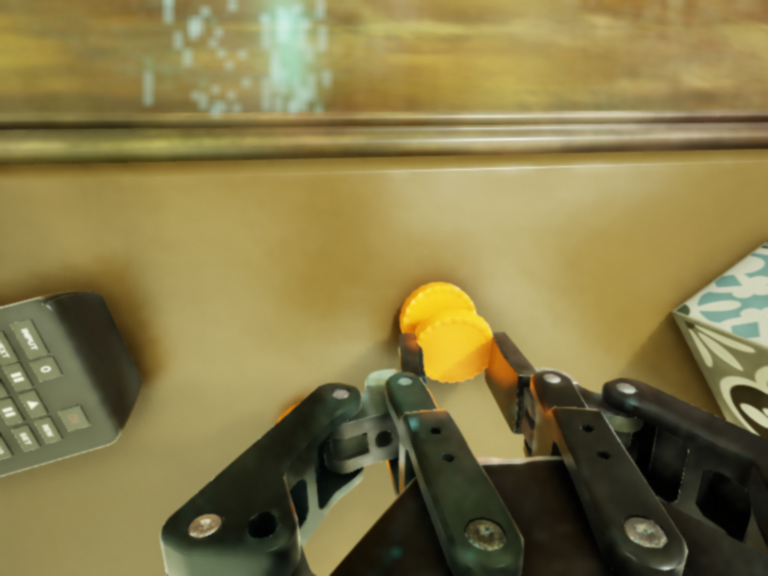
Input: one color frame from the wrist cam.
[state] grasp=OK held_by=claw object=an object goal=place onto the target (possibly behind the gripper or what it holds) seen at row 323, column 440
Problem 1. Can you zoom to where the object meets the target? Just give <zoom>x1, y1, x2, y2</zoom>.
<zoom>380, 280, 520, 420</zoom>
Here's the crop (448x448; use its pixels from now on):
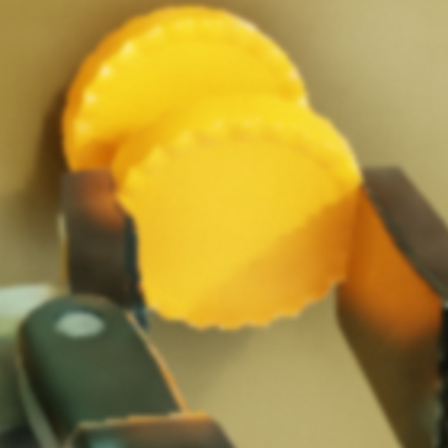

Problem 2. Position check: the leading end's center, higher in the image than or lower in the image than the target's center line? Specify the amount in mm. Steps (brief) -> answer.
Leading end at [228, 197], target at [193, 138]
Gap along the axis ≈ 8.6 mm
Pushed straight on, it lands at [207, 171]
Its miss has a component of 34.4 px toward the bottom of the picture
Scale that way ≈ 7.2 px/mm
Offset = 34.4 / 7.2 = 4.8 mm
=> lower, 4.8 mm

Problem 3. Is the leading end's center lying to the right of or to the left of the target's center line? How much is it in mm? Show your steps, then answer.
Leading end at [228, 197], target at [193, 138]
Gap along the axis ≈ 8.6 mm
Pushed straight on, it lands at [207, 171]
Its miss has a component of 15.7 px to the right
Scale that way ≈ 7.43 px/mm
Offset = 15.7 / 7.43 = 2.1 mm
=> right, 2.1 mm

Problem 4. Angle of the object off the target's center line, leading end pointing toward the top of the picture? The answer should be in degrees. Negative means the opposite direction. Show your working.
Leading end at [228, 197]
10 mm back along its center line: [241, 250]
If it were straight, that would be at [256, 230]
The difference has a component of 20.1 px toward the bottom of the picture
At about 7.81 px/mm, that's 20.1 / 7.81 = 2.6 mm
Its rear end leans asin(2.6 / 10) = 15° that way, so its leading end points toward the top of the picture
=> 15

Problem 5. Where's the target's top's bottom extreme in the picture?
[188, 252]

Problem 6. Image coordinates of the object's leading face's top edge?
[240, 90]

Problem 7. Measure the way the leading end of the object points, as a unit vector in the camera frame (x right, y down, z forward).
[-0.01, -0.51, 0.86]

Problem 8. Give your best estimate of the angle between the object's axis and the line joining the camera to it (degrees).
39 degrees

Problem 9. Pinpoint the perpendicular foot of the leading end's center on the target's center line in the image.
[213, 162]
